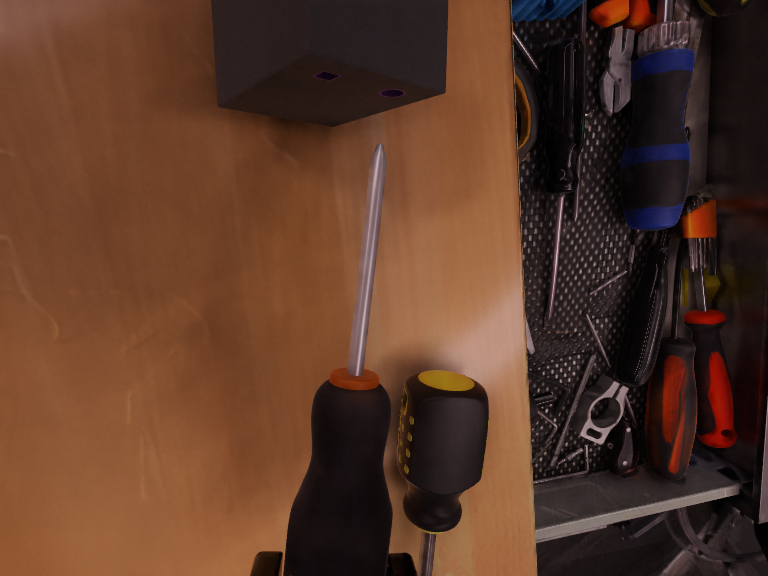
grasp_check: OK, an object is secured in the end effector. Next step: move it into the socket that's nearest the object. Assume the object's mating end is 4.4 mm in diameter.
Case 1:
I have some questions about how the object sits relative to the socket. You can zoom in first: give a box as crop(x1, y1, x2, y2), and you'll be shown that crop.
crop(230, 30, 480, 280)
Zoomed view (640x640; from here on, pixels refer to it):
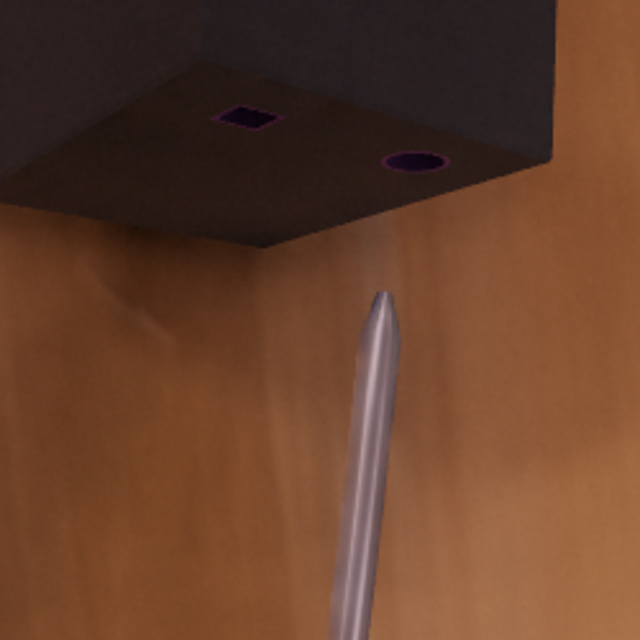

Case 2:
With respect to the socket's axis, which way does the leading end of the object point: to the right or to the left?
right

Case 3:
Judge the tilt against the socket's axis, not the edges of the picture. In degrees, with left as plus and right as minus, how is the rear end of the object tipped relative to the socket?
+6°

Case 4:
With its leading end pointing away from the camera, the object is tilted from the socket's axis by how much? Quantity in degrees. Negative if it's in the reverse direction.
7

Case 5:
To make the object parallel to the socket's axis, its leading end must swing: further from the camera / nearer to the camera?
nearer

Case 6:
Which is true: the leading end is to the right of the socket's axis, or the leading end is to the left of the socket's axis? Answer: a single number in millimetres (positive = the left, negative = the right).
3.1

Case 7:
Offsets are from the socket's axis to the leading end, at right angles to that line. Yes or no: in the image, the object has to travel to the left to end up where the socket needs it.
No

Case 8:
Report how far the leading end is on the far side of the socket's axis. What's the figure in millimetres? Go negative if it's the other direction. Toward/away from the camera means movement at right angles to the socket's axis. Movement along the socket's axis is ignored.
-5.3

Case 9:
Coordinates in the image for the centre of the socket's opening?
(415, 162)

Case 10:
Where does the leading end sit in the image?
(384, 293)

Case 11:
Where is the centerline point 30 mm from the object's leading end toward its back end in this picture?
(353, 584)

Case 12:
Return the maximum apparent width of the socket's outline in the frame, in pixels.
59 px

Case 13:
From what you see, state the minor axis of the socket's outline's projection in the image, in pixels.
18 px

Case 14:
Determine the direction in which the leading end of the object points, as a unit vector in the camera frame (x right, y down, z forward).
[0.11, -0.99, -0.06]

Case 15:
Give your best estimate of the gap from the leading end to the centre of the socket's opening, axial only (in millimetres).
14.1 mm

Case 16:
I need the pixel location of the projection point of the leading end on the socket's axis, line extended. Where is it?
(414, 302)
